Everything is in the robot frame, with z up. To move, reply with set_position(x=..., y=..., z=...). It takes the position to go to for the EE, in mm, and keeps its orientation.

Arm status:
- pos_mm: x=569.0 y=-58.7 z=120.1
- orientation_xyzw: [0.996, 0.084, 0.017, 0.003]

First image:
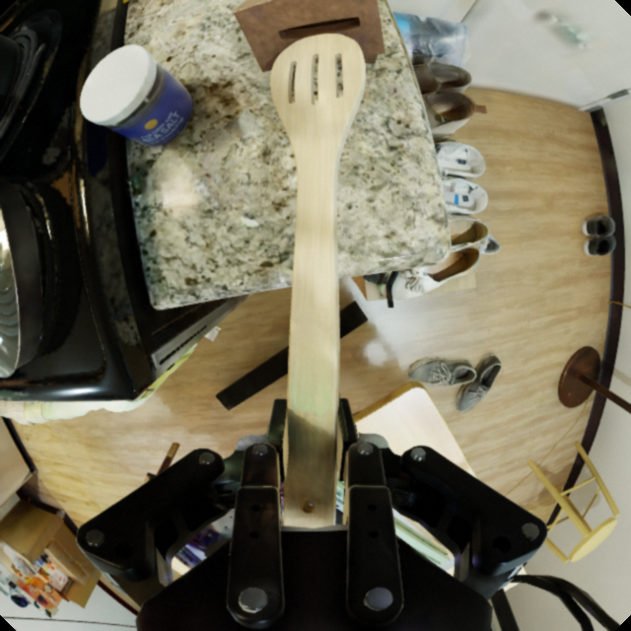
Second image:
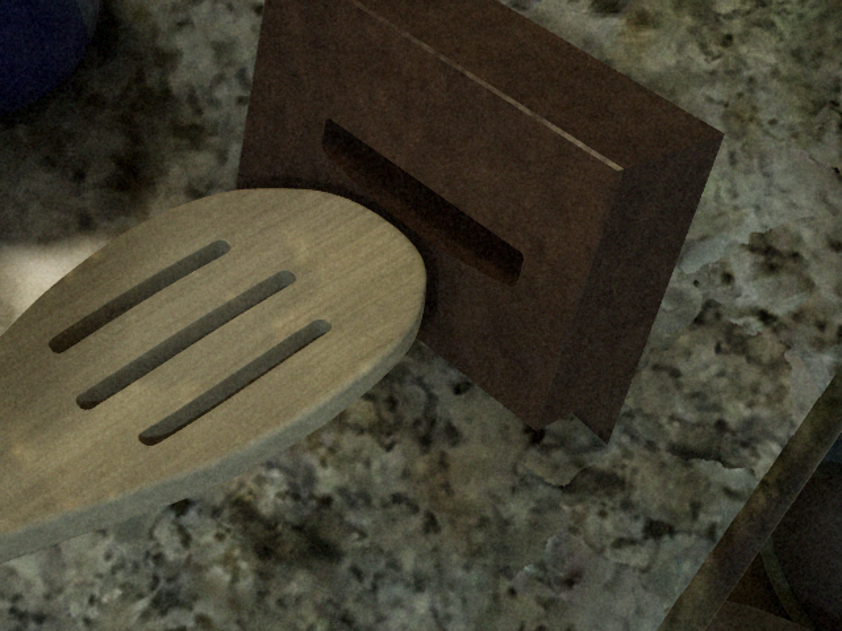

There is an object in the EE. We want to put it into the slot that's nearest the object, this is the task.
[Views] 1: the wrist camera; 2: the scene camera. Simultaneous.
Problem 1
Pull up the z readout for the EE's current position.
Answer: 120.1 mm
